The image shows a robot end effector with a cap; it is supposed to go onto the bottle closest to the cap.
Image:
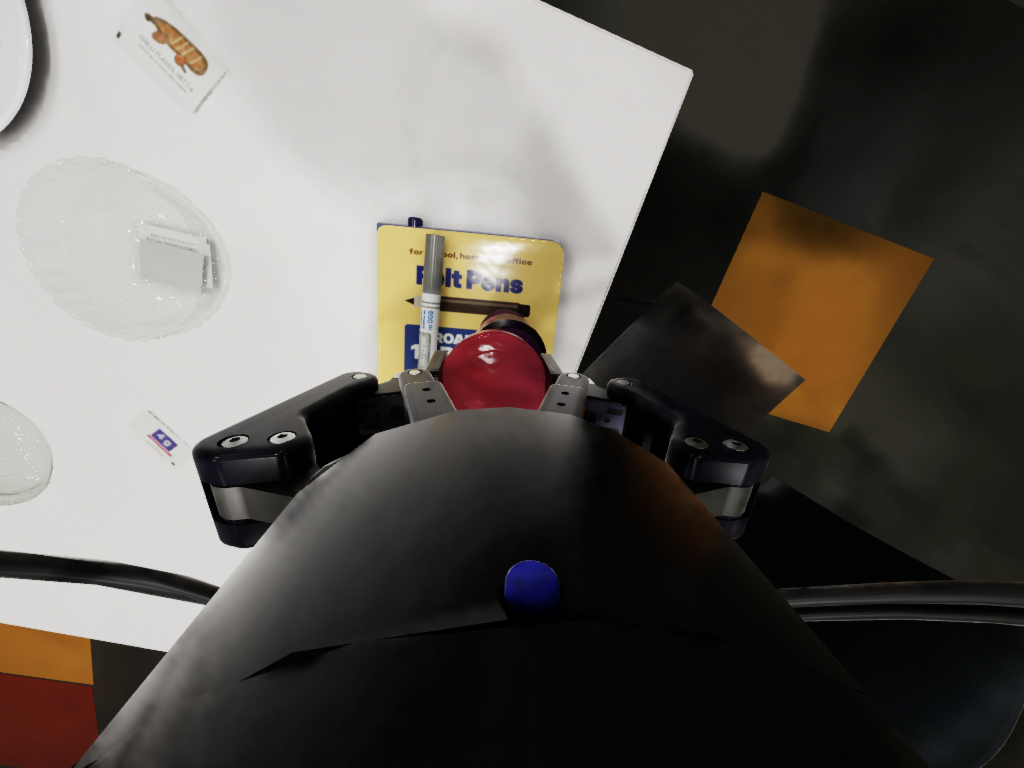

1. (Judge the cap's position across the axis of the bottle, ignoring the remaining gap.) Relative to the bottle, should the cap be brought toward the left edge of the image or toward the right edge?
It should be brought toward the right edge.
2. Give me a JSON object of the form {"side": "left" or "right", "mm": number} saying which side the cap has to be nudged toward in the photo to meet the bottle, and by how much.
{"side": "right", "mm": 8.8}
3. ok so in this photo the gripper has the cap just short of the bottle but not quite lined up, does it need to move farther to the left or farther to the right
farther to the right
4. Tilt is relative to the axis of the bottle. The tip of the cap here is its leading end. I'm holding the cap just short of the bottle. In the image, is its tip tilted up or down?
Down
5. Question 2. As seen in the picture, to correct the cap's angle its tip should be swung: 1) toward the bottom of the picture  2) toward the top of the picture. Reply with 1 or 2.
2
